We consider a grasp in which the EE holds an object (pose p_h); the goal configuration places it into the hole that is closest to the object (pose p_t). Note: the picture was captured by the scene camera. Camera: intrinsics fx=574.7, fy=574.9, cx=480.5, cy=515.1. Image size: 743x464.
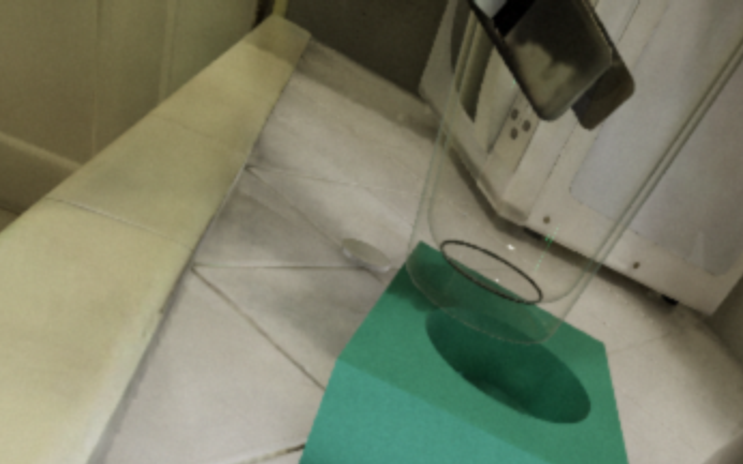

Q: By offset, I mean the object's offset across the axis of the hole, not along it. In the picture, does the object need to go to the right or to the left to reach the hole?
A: It needs to go to the right.
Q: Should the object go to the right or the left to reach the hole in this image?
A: The right
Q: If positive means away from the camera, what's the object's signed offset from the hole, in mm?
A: +17 mm
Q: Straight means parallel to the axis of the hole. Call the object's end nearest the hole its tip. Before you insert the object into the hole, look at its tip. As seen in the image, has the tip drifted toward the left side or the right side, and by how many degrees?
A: The right side, 2 degrees
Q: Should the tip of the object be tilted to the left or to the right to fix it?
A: The tip should be tilted to the left.
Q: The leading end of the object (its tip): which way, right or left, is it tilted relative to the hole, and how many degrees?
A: Right, 2°
